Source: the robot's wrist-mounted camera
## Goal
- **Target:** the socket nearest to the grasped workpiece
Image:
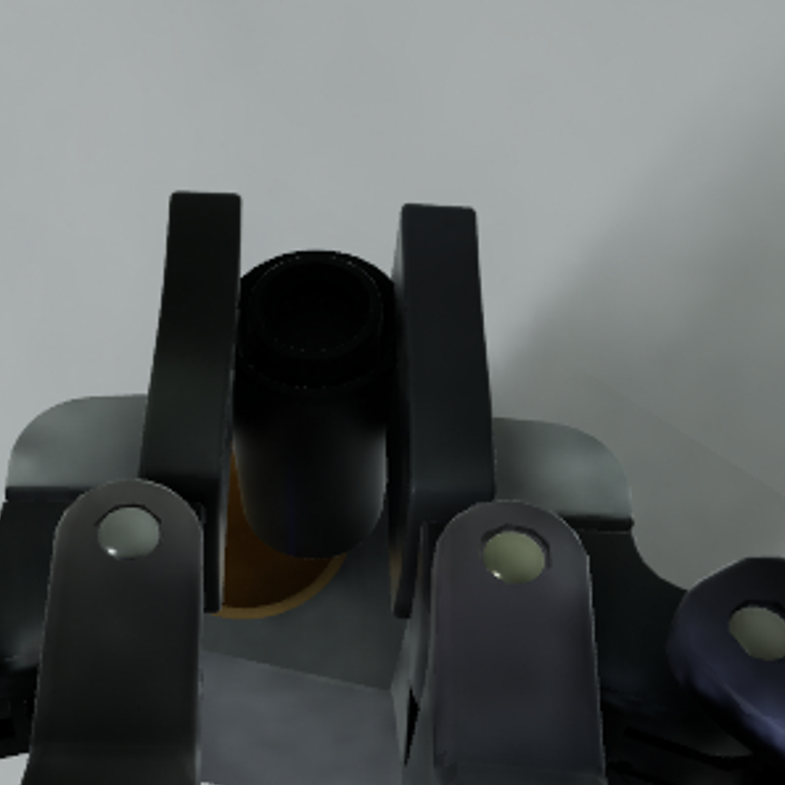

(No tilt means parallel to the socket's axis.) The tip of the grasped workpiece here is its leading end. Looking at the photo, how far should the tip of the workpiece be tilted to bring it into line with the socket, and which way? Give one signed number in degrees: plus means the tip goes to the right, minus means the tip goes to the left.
6.5°

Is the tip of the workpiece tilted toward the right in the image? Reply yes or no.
no

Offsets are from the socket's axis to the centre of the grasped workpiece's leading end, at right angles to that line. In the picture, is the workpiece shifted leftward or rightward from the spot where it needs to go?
It's shifted rightward.

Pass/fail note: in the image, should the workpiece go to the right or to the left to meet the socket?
To the left

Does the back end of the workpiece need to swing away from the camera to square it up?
No

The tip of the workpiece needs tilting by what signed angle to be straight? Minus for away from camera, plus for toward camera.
-2.3°

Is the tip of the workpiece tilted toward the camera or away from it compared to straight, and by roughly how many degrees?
Toward the camera, 2.3°
